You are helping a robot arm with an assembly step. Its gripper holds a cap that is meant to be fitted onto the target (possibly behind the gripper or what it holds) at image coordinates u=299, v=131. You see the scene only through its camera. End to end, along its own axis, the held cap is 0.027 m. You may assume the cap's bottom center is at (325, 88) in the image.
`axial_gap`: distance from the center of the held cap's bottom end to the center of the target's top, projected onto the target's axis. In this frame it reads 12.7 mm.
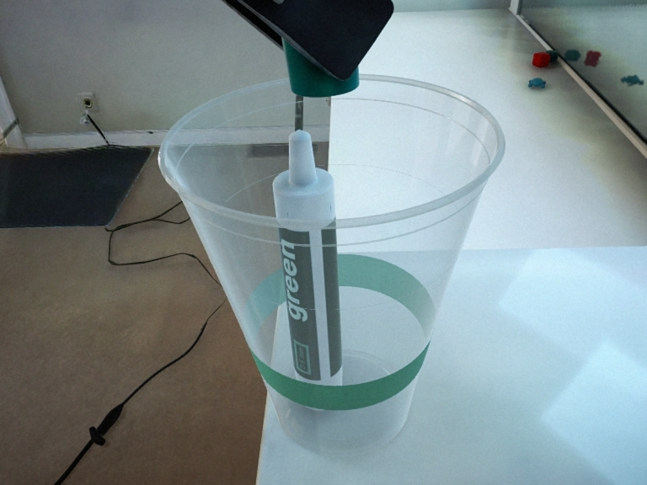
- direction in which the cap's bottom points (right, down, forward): [0.11, 0.84, 0.53]
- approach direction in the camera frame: [0.05, 0.82, 0.58]
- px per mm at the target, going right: 3.6
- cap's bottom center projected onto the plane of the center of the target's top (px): (327, 133)

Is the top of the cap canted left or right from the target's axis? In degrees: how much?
3° left

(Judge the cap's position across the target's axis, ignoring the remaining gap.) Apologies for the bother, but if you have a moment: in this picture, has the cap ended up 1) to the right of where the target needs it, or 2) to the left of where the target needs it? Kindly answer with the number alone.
1

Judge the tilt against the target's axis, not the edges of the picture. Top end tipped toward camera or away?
away

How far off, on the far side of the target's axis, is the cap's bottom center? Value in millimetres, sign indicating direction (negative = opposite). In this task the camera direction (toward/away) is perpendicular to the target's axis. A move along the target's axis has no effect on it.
-2.6
